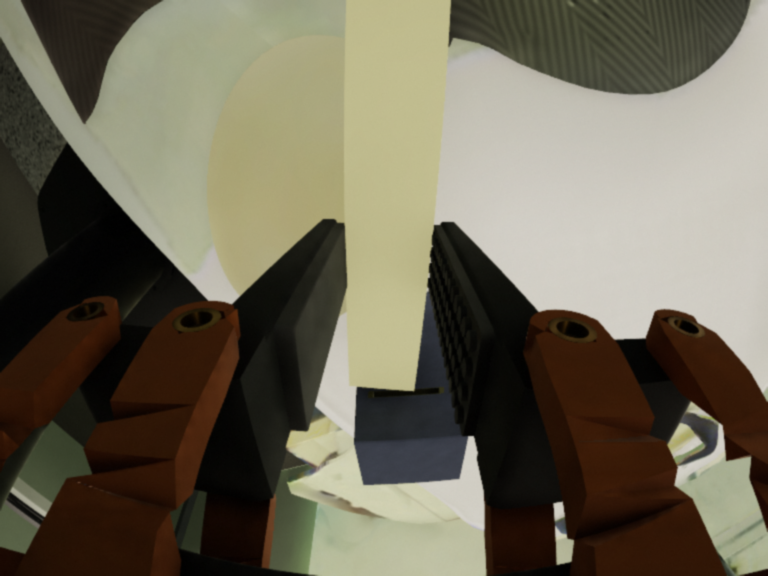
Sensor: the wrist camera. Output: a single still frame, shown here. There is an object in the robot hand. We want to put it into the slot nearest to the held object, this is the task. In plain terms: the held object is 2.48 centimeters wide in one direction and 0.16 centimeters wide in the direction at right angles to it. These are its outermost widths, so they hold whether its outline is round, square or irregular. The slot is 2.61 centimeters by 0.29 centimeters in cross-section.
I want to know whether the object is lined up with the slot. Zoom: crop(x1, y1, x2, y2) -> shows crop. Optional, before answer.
crop(210, 140, 560, 490)
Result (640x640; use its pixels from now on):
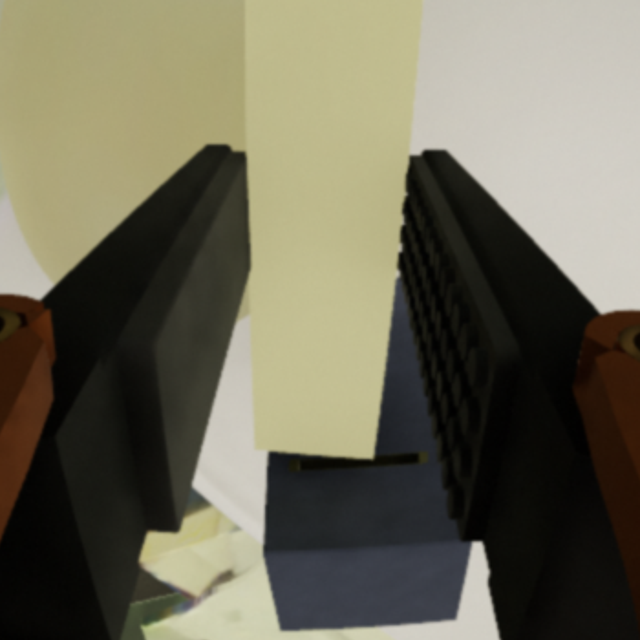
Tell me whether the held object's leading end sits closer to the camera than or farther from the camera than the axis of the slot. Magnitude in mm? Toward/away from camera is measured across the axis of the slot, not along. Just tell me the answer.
1.3 mm closer
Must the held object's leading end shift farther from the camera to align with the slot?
yes
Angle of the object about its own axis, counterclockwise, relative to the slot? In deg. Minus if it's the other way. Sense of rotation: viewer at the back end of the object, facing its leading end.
-6
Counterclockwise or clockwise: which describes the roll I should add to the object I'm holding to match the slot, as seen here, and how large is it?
Counterclockwise, 6°.
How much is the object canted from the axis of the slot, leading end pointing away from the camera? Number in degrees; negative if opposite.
0
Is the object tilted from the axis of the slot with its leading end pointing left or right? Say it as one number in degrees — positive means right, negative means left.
-5
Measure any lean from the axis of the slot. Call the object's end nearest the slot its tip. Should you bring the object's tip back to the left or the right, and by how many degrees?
The right, 5°
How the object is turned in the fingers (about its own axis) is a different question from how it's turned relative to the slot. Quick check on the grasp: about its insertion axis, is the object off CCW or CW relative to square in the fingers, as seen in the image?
CW
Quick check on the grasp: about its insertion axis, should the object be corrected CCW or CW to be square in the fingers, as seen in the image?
CCW
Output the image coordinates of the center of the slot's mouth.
[359, 462]
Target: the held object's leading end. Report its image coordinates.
[314, 453]
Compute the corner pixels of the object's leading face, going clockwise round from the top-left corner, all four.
[255, 445], [373, 454], [373, 460], [254, 450]
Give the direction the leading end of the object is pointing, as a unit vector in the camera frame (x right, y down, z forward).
[-0.03, 0.84, 0.54]
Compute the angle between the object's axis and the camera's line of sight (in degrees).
42
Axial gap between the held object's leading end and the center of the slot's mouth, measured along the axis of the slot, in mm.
5.3 mm
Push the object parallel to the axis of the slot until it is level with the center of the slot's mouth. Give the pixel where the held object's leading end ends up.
[315, 469]
